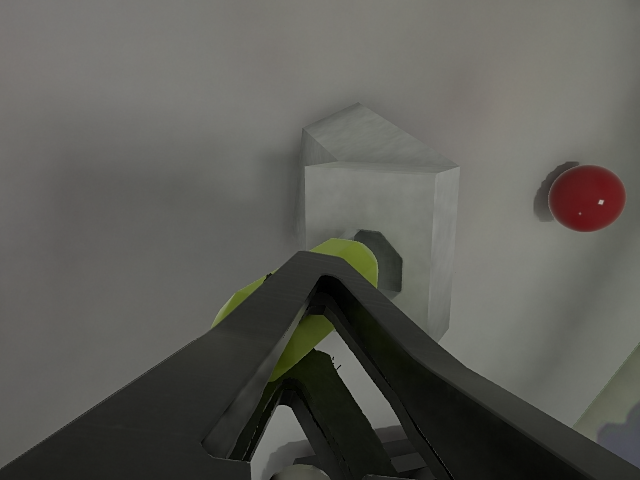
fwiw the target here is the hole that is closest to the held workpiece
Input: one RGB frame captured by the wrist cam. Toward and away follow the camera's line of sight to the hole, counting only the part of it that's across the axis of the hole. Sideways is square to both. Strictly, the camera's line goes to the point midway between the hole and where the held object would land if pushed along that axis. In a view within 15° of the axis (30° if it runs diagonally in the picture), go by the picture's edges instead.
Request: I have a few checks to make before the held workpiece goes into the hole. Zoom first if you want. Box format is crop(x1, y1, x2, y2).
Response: crop(300, 160, 450, 310)
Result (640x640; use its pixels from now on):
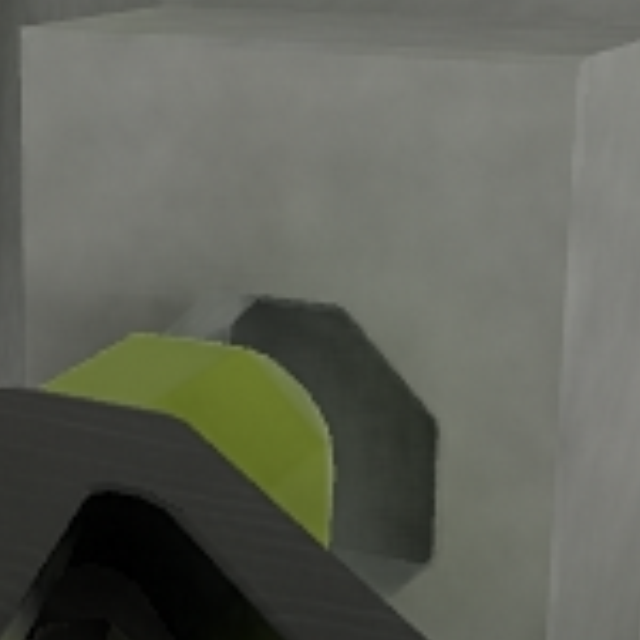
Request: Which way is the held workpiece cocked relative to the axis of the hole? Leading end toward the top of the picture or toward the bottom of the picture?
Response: up
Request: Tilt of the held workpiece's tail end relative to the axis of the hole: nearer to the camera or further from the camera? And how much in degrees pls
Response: further, 2.8°
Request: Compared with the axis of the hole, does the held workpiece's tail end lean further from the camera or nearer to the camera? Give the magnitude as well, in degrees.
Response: further, 2.8°
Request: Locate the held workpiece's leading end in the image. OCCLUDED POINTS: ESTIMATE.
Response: (243, 442)
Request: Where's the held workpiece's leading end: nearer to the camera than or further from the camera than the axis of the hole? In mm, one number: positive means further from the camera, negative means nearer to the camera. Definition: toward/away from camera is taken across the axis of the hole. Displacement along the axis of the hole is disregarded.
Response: +0.2
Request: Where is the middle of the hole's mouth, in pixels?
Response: (271, 465)
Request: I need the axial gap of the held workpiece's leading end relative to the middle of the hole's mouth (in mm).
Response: 1.2 mm
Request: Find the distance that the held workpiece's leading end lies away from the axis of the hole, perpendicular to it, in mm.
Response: 2.3 mm
